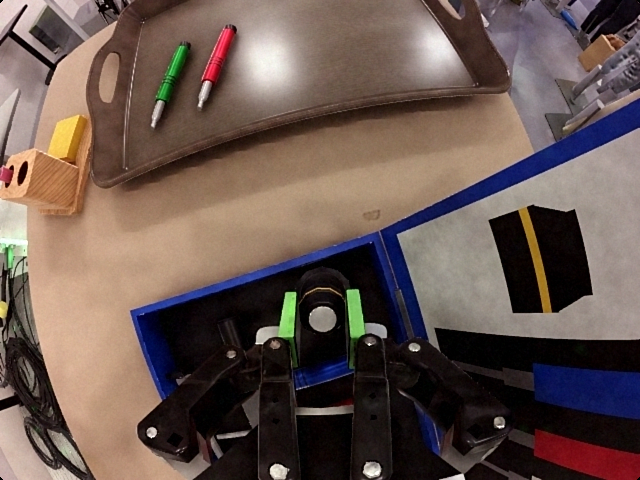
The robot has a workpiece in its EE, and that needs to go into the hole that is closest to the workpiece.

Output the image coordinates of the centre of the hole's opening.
(323, 295)
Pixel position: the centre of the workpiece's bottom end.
(322, 304)
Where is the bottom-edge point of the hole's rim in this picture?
(323, 319)
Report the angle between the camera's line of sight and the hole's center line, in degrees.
6 degrees
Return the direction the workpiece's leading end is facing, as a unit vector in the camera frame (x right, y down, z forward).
[0.01, -0.11, 0.99]
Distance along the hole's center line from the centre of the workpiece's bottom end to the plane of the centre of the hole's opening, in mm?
Unclear from nearly end-on: about 0 to 20 mm. A side view would settle it.
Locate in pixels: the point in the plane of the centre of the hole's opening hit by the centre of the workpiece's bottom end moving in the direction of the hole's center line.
(323, 302)
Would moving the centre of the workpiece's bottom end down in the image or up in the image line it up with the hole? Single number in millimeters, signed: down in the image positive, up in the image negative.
-4.3
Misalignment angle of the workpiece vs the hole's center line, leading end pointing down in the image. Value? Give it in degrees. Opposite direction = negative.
-12
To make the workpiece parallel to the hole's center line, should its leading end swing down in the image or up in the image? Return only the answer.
Down
